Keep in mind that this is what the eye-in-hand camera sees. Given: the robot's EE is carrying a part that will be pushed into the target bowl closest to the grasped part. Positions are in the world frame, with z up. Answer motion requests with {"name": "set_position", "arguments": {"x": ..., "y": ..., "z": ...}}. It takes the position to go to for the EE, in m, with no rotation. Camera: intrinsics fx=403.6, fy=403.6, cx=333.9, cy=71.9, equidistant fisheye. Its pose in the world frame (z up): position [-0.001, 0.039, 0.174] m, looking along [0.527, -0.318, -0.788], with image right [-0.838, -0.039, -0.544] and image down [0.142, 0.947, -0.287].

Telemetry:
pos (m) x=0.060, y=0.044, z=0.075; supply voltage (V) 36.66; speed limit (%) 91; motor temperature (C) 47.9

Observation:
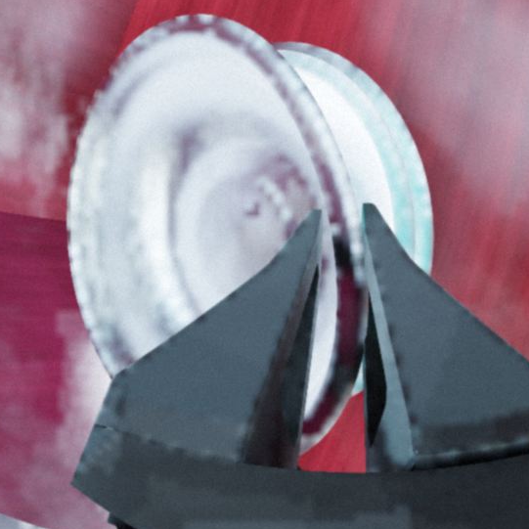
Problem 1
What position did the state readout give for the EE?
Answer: x=0.060, y=0.044, z=0.075
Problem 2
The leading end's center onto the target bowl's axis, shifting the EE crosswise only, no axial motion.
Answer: {"name": "set_position", "arguments": {"x": 0.070, "y": 0.039, "z": 0.075}}
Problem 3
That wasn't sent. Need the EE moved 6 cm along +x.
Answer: {"name": "set_position", "arguments": {"x": 0.120, "y": 0.044, "z": 0.075}}
